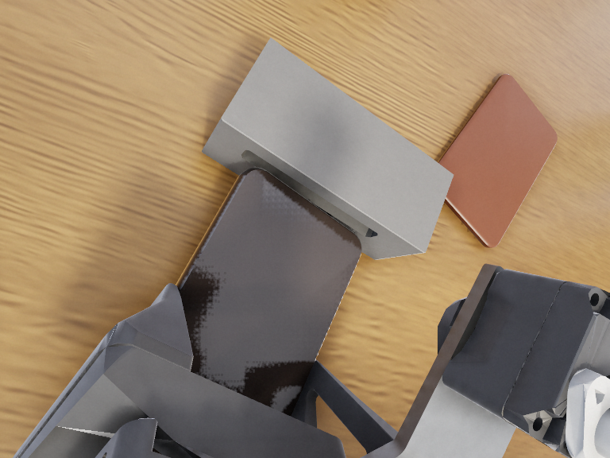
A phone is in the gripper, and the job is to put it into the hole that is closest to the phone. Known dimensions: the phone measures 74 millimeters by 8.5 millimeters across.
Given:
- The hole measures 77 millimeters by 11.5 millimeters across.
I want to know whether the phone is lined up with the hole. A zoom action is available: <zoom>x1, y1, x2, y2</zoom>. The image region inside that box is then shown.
<zoom>130, 80, 490, 440</zoom>
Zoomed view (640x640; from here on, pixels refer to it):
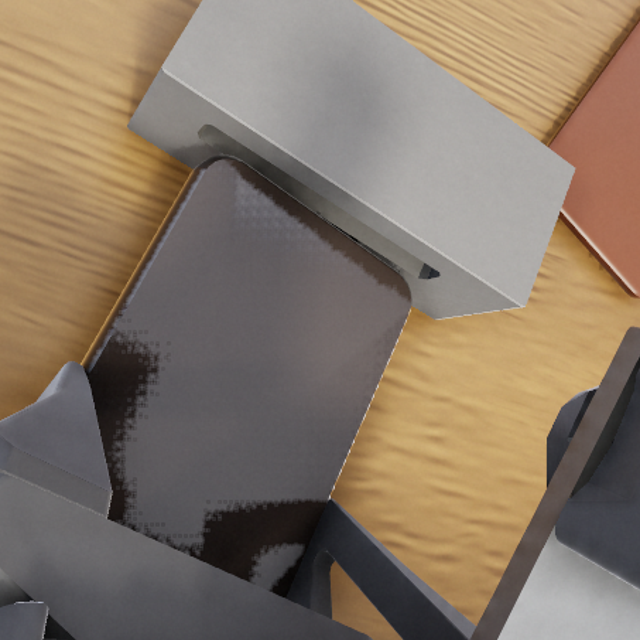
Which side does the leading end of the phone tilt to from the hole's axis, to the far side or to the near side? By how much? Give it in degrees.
1° to the near side
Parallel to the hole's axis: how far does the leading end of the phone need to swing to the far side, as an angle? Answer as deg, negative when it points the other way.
1
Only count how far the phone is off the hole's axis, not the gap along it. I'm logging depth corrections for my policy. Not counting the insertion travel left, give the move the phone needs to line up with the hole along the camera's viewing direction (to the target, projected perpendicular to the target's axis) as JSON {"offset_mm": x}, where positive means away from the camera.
{"offset_mm": -5}
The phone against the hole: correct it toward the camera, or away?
toward the camera
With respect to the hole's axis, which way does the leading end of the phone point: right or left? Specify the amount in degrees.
1° right
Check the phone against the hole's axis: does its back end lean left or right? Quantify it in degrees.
1° left
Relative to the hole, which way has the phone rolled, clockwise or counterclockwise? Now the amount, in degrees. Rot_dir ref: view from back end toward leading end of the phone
6° clockwise
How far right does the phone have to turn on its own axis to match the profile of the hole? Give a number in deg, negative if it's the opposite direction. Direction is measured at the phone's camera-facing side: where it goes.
-6
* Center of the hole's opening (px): (322,207)
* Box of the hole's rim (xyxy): [194, 121, 444, 280]
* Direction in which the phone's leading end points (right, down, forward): [0.42, -0.85, 0.31]
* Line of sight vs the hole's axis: 67°
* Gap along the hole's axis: 2 mm
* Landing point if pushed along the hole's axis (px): (322,215)
